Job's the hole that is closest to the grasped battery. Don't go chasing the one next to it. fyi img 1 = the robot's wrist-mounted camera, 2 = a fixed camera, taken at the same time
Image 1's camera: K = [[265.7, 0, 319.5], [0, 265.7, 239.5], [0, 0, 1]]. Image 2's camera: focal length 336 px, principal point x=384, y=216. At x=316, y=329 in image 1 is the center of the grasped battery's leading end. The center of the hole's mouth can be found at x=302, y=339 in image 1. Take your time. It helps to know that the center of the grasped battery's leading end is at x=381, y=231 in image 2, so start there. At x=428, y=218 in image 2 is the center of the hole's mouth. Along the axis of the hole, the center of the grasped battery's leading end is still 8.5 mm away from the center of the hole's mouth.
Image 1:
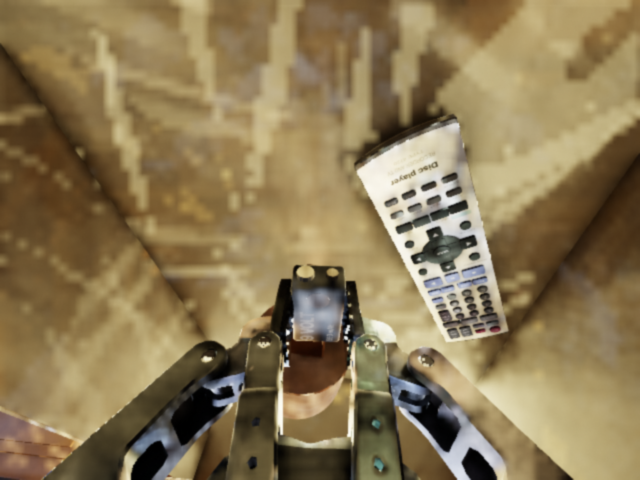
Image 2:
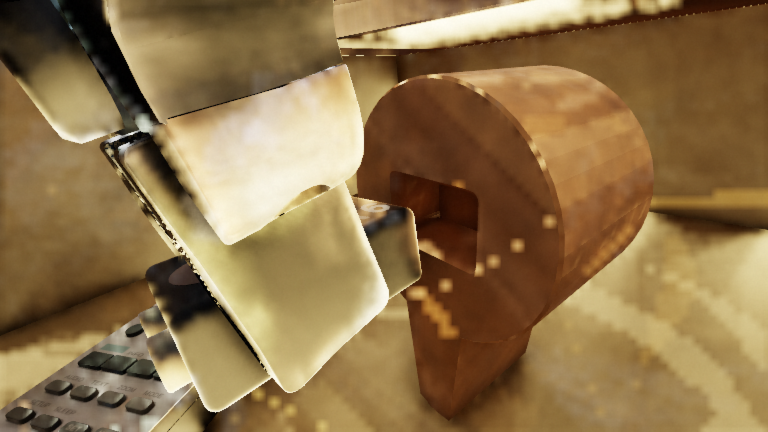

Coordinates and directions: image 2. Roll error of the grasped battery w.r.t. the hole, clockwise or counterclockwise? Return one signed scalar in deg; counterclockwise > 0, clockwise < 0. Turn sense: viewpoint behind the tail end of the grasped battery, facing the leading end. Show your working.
Across its leading end, its midline runs from x=375, y=198 to x=386, y=262
Matched to the hole, that would run from x=377, y=198 to x=384, y=262
So it's rolled about 5° counterclockwise
Answer: 5
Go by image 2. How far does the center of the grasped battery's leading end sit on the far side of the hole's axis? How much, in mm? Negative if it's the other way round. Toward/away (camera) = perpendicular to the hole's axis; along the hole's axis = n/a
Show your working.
Image 2: leading end at x=381, y=231, hole at x=428, y=218
Image 1: leading end at x=316, y=329, hole at x=302, y=339
Let g be the gap along the axis, d the offset away from image 2's camera, and s the offset downward in image 2
s ≈ -1.1 mm
In image 2 it looks 11.5 mm out along the axis: 0.77 g + 0.64 d + 0.01 s = 11.5
In image 1 it looks 7.4 mm across the axis (right is positive): 0.87 d - 0.48 s = 7.4
Solving: g = 8.4 mm, d = 7.9 mm
Answer: 7.9
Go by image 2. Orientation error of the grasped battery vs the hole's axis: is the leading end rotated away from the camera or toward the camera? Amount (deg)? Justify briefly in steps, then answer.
If it were straight, the grasped battery would be seen about 59° from end-on
It's seen about 56° from end-on
Its tail end leans 59 - 56 = 3° toward the camera, so its leading end points away from the camera
Answer: Away, 3 degrees
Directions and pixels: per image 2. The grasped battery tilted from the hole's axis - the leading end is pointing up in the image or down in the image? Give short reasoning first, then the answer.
Leading end at x=381, y=231
30 mm back along its center line: x=261, y=291
If it were straight, that would be at x=254, y=281
The difference has a component of 11.7 px down in the image
At about 5.35 px/mm, that's 11.7 / 5.35 = 2.2 mm
Its tail end leans asin(2.2 / 30) = 4° that way, so its leading end points up in the image
Answer: Up
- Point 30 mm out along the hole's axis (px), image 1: x=306, y=310
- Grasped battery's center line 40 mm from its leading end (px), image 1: x=318, y=283
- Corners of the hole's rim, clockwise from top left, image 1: x=282, y=322, x=326, y=328, x=323, y=358, x=276, y=350
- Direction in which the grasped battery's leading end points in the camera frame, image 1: [-0.03, 0.78, 0.63]
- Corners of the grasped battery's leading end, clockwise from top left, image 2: x=343, y=192, x=416, y=206, x=426, y=278, x=355, y=250
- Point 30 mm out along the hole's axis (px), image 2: x=310, y=265
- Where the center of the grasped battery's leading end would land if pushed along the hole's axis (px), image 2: x=408, y=221
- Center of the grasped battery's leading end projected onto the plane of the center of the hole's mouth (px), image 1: x=315, y=336
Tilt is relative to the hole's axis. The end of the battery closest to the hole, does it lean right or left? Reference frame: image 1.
It leans right.
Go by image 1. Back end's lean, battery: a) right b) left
b
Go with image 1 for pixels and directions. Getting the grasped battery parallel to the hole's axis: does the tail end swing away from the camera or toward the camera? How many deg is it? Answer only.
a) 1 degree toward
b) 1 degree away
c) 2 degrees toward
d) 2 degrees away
c
